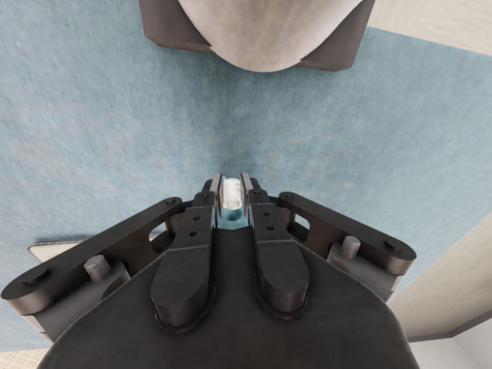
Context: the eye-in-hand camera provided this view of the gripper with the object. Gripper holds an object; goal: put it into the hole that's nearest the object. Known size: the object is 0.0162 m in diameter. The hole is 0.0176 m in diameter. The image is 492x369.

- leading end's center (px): (232, 205)
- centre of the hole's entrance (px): (232, 213)
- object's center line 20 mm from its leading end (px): (231, 183)
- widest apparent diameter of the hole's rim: 20 px
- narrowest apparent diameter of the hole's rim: 13 px
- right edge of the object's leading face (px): (241, 205)
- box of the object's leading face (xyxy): [223, 201, 241, 210]
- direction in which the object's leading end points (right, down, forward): [-0.01, 0.94, 0.33]
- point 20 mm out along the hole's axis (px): (232, 195)
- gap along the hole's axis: 9.0 mm
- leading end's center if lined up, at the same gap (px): (232, 205)
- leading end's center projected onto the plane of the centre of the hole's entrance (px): (232, 213)
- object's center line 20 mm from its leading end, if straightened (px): (232, 185)
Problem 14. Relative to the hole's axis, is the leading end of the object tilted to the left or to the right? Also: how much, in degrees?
right, 0.3 degrees
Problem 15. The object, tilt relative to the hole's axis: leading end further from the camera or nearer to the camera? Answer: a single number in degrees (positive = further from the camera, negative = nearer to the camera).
-10.0
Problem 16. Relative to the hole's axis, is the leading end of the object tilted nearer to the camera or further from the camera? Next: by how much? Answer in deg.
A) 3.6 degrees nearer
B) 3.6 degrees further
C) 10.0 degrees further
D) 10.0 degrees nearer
D
